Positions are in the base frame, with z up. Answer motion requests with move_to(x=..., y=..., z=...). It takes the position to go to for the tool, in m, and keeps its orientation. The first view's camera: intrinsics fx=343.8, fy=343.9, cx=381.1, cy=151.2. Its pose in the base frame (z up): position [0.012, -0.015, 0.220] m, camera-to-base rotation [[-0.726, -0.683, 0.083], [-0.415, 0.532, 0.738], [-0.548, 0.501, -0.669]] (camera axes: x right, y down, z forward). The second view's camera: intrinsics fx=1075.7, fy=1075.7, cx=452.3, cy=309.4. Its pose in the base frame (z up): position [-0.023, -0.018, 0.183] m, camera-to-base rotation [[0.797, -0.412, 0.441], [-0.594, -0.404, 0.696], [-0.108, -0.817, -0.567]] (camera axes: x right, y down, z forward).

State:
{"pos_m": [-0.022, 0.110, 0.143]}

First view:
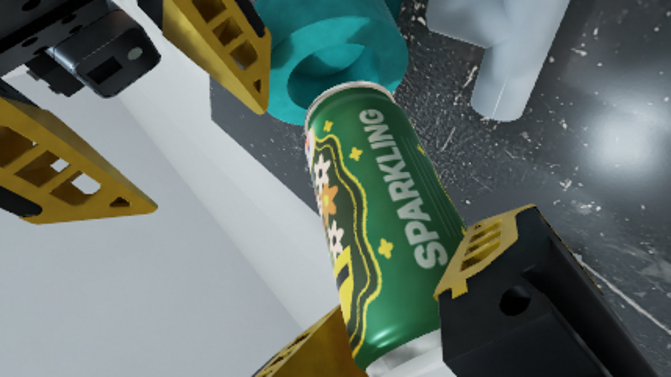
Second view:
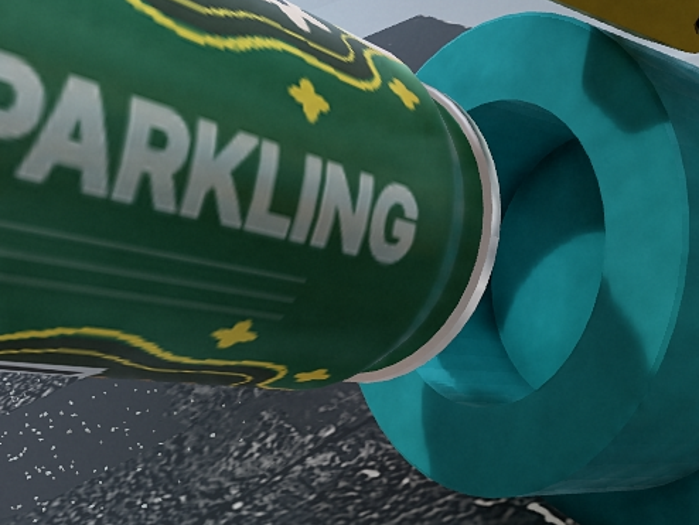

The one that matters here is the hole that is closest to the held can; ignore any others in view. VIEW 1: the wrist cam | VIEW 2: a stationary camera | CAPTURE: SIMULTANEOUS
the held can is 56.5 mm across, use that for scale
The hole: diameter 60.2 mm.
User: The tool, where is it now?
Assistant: [-0.022, 0.110, 0.143]
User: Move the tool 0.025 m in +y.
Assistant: move_to(x=-0.022, y=0.135, z=0.143)
